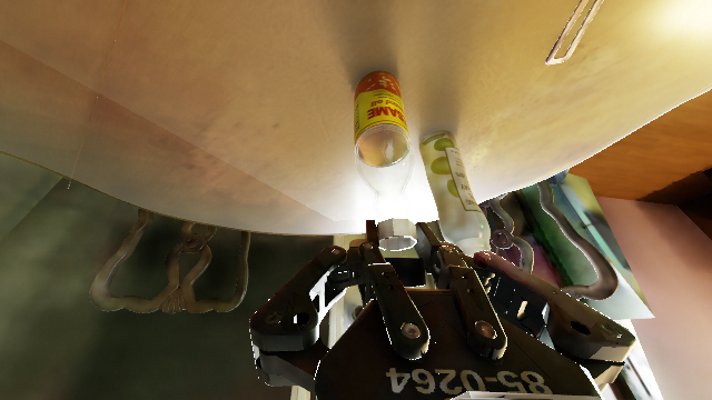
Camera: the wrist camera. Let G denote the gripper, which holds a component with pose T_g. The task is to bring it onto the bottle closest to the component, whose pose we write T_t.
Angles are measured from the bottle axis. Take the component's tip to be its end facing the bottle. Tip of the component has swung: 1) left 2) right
2
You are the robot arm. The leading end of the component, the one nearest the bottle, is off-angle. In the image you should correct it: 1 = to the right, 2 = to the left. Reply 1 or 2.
2
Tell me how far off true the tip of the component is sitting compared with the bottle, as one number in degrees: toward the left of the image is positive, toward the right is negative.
-5.1°
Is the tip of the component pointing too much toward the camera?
Yes
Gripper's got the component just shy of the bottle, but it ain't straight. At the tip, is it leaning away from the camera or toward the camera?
Toward
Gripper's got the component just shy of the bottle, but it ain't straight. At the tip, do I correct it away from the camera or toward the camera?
Away
